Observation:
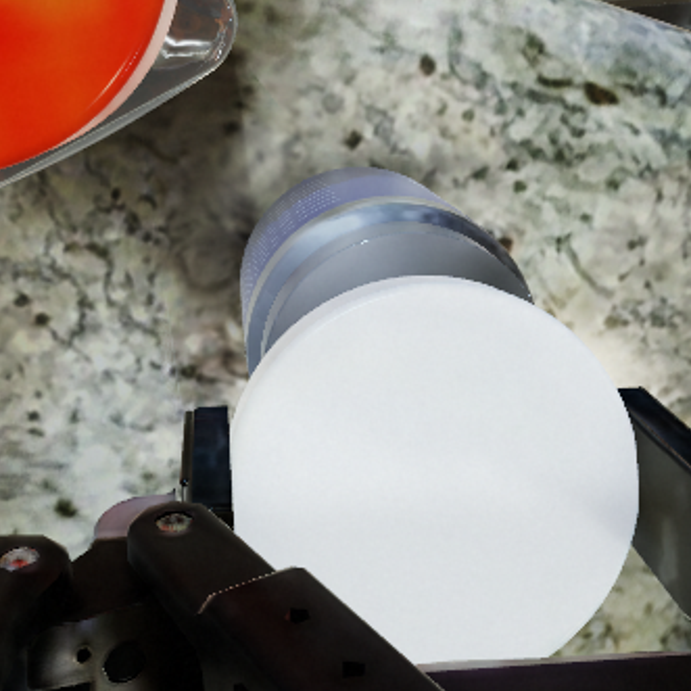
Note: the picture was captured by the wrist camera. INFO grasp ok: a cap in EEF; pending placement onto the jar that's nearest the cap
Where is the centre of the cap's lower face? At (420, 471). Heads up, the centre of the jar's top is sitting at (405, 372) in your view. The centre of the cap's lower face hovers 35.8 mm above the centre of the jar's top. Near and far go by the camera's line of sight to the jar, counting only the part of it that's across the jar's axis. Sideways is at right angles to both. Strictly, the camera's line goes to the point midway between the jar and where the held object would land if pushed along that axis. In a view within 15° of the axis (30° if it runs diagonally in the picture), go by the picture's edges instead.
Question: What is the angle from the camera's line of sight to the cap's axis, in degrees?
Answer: 18°

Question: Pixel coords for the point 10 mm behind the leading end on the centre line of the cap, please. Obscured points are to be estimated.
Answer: (433, 488)

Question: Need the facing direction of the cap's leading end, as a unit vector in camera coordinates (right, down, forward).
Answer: [-0.01, -0.05, 1.00]

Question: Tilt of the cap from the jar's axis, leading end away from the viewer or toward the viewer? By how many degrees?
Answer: Away, 10°

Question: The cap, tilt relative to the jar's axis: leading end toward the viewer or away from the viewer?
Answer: Away

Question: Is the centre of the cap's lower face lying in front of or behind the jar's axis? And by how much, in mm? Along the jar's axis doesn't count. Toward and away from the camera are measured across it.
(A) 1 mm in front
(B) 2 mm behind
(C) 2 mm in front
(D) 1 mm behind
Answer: B

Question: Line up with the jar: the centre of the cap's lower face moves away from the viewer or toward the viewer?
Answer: Toward
